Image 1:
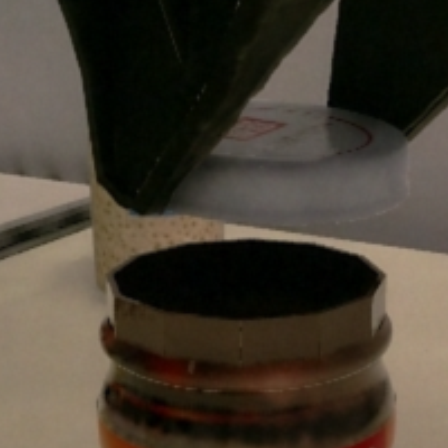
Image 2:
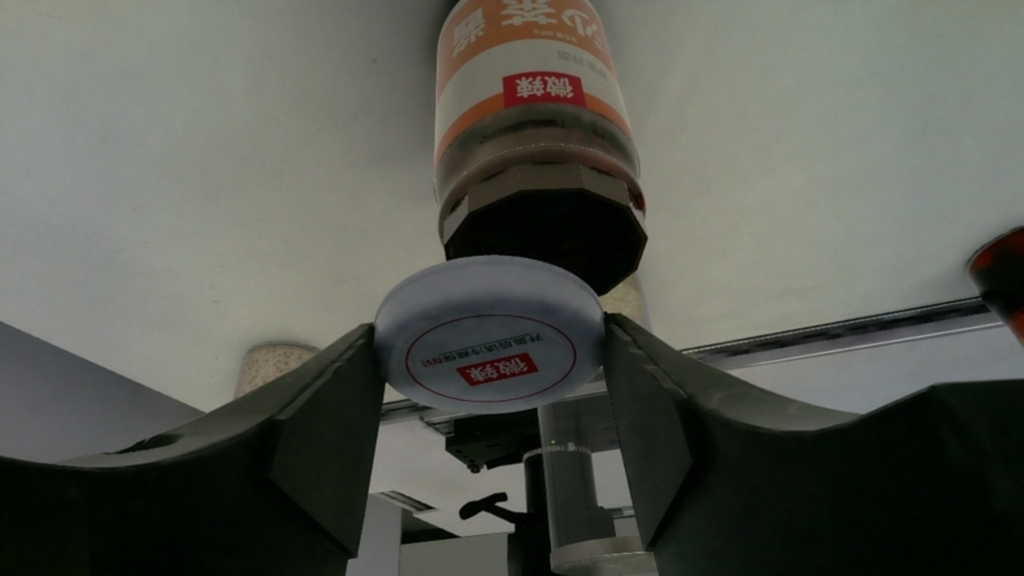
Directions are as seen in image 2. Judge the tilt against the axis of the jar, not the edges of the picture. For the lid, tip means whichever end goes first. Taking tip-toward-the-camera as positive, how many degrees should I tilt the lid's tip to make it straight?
4 degrees
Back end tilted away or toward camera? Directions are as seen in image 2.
toward
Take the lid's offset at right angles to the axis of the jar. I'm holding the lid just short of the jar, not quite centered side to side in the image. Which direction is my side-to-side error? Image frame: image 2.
Leftward.
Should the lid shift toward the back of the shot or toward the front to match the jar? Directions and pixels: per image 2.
Toward the front
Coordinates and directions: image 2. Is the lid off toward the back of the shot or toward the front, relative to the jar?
Toward the back
